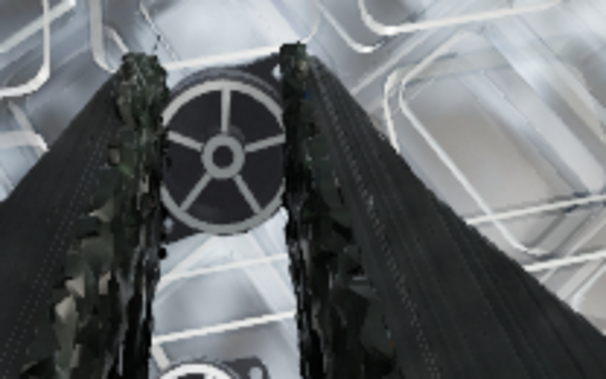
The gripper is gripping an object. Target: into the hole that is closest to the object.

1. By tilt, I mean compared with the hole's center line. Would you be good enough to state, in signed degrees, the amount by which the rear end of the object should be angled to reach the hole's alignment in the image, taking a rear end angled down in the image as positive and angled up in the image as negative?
-23°
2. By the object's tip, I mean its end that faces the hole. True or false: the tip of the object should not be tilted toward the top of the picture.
True
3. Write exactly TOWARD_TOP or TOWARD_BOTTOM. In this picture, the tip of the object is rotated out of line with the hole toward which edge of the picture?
TOWARD_TOP
